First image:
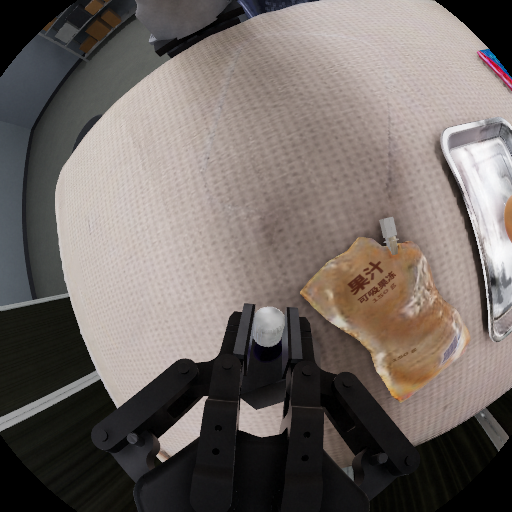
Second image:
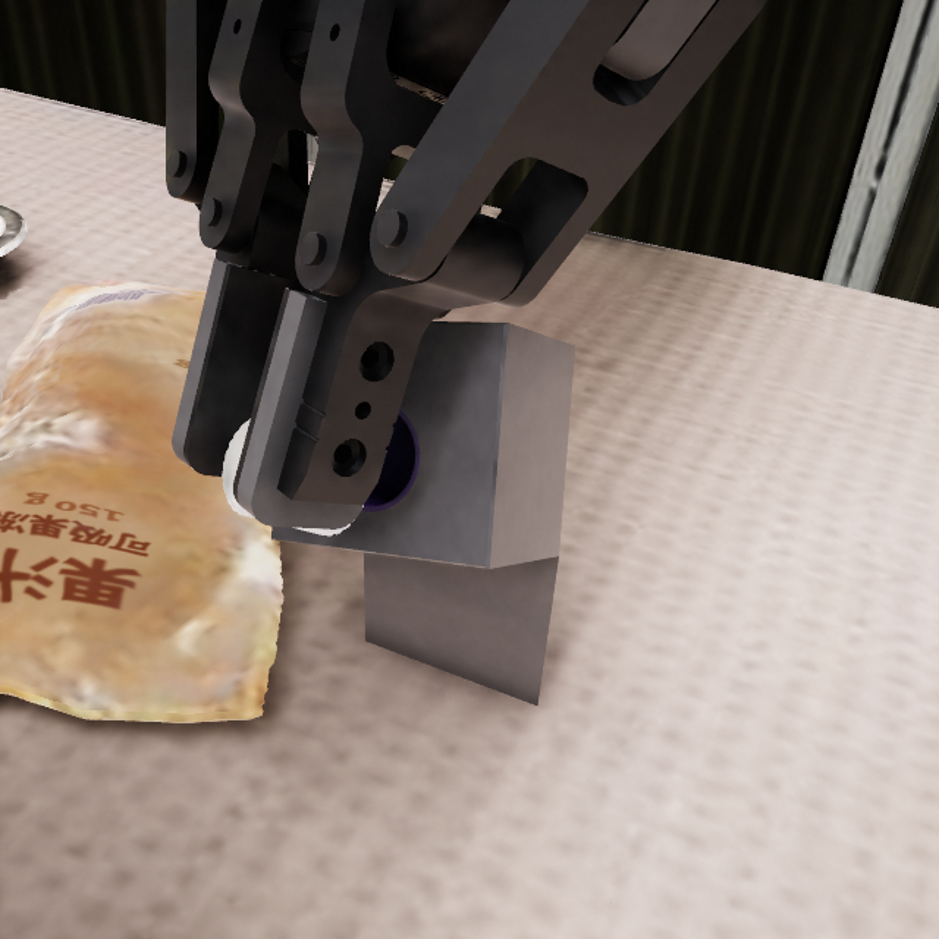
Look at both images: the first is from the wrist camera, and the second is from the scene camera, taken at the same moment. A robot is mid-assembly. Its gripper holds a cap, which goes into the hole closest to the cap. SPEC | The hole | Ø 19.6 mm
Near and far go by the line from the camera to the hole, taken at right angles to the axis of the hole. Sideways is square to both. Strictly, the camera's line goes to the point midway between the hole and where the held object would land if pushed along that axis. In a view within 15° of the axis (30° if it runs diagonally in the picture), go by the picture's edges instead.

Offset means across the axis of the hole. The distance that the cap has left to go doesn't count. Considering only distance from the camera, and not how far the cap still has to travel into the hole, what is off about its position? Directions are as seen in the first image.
It is too far from the camera
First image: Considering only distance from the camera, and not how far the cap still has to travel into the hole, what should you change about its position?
Move it closer to the camera
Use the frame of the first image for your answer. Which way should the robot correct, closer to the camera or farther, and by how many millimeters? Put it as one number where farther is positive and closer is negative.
-6 mm
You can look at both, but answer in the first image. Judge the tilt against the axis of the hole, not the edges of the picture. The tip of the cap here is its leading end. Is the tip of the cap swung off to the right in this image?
No.
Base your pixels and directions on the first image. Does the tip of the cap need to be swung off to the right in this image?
Yes.
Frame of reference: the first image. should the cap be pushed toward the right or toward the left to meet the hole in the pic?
toward the left
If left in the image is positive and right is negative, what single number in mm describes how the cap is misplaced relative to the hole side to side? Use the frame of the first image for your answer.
-4 mm
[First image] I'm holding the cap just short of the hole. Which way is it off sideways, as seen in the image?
Right.
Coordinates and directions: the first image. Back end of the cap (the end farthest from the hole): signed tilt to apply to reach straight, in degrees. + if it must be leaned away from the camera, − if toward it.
15°
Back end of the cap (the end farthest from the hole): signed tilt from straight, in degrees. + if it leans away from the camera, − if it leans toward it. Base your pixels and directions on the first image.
-15°
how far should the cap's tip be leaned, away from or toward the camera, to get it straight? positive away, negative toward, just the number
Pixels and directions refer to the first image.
-15°
